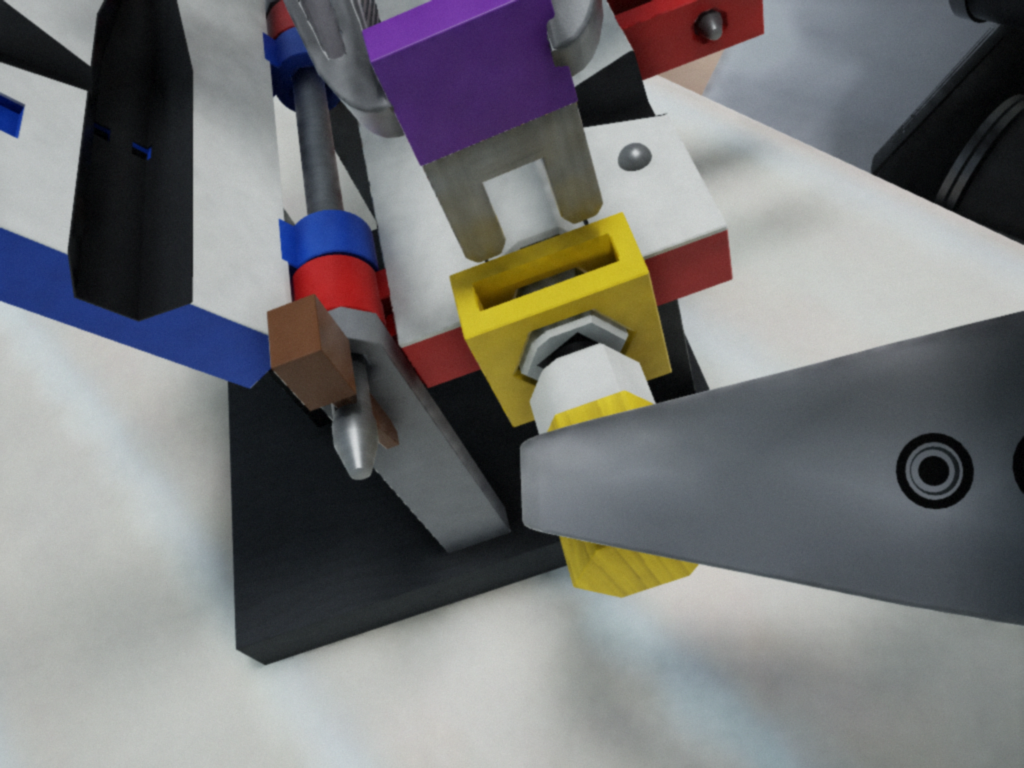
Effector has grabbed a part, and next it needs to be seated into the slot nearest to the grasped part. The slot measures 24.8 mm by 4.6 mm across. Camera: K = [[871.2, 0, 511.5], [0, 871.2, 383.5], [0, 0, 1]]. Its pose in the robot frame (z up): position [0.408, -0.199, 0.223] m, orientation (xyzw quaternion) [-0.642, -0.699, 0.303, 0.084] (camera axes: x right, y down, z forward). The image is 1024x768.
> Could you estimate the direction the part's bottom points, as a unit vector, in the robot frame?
[0.02, 0.01, -1.00]

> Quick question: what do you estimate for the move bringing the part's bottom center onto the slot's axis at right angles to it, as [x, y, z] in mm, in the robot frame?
[3.7, 0.7, 0.0]

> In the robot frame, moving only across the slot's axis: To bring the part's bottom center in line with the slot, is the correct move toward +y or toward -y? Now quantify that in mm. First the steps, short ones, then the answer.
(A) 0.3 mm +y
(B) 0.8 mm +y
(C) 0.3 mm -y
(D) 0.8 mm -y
Move to the right ≈ -0.8 mm, along [-0.41, 0.91, 0.00]
Move away from the viewer ≈ -3.7 mm, along [-0.91, -0.41, 0.00]
y: -0.8 × 0.91 + -3.7 × -0.41 = 0.8 mm
Answer: B

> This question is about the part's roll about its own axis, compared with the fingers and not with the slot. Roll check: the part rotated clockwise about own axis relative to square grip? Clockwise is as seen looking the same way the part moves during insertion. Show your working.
Across its bottom, its midline runs from (473, 261) to (599, 210)
Square in the fingers, that would run from (472, 255) to (601, 215)
So it's rolled about 7° anticlockwise
Answer: no

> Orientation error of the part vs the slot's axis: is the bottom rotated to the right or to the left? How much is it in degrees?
0 deg

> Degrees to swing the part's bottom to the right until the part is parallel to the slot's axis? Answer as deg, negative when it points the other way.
0

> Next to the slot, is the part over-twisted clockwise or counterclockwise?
counterclockwise

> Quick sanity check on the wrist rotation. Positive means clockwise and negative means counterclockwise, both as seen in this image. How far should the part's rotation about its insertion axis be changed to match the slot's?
2°

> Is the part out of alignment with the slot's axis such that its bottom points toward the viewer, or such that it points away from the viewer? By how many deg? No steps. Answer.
toward, 1 deg

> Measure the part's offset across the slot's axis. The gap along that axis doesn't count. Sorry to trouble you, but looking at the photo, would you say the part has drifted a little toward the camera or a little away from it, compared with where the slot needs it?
away

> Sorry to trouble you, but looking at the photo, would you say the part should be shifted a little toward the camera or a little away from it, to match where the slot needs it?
toward

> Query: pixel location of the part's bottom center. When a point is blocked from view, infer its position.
(536, 235)

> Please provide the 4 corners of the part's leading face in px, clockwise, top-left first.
(471, 255), (597, 204), (602, 215), (475, 266)

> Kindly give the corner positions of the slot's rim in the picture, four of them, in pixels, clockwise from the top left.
(471, 284), (608, 233), (619, 260), (479, 311)

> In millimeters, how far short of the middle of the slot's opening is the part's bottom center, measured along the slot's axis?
5.0 mm

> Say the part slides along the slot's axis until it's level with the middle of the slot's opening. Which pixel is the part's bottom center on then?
(543, 255)

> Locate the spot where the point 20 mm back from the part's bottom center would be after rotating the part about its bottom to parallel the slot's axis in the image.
(502, 145)

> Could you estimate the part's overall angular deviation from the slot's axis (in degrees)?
1 deg
